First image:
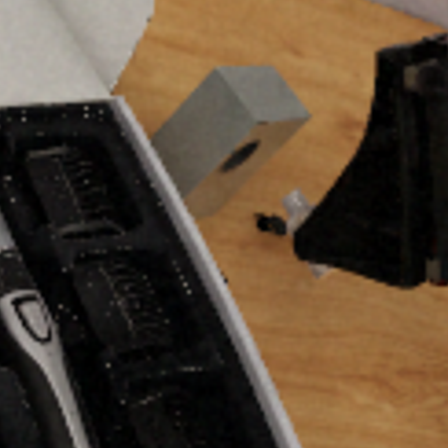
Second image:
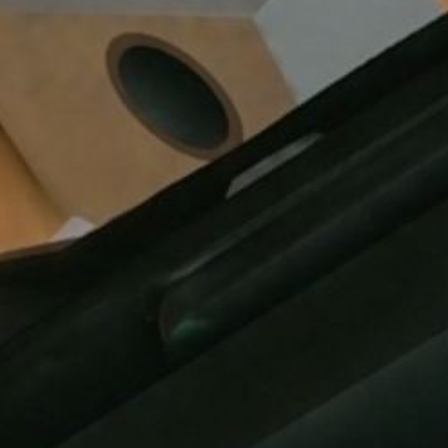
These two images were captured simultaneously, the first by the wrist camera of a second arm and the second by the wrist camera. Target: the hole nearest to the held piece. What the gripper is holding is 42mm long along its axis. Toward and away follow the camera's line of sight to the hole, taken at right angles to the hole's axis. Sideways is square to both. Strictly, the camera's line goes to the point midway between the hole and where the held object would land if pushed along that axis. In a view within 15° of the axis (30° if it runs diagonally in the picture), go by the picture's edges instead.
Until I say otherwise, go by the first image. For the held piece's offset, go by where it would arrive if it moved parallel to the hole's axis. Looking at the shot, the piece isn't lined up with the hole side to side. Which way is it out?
Right
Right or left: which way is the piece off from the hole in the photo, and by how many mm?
Right, 10 mm
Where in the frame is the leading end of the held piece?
[290, 194]
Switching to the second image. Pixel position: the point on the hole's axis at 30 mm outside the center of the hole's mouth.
[60, 227]
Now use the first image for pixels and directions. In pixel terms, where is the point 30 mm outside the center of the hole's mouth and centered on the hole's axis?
[274, 205]
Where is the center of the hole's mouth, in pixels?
[239, 157]
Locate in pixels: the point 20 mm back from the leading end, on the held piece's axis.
[310, 230]
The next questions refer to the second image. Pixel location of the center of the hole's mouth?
[172, 98]
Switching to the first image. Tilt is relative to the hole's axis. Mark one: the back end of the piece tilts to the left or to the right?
left
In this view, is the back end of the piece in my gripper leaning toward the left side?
Yes
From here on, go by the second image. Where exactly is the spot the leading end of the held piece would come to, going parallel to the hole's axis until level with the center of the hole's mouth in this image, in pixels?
[220, 102]
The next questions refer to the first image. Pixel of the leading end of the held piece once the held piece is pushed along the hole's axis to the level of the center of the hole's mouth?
[253, 143]
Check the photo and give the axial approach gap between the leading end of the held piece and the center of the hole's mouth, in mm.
32
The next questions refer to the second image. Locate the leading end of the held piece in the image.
[100, 245]
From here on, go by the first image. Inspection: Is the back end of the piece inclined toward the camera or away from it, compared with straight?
The back end is inclined 4° away from the camera.
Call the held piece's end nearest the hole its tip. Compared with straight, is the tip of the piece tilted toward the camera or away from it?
The tip is tilted 4° toward the camera.
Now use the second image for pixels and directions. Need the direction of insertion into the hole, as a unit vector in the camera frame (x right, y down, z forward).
[0.63, -0.65, 0.43]
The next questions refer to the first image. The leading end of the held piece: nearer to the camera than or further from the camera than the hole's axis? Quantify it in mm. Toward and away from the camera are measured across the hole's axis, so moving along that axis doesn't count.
5 mm nearer
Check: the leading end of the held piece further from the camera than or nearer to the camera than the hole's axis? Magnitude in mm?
5 mm nearer
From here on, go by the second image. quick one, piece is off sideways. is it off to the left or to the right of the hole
to the right
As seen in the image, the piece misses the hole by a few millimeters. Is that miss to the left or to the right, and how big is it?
To the right, 6 mm
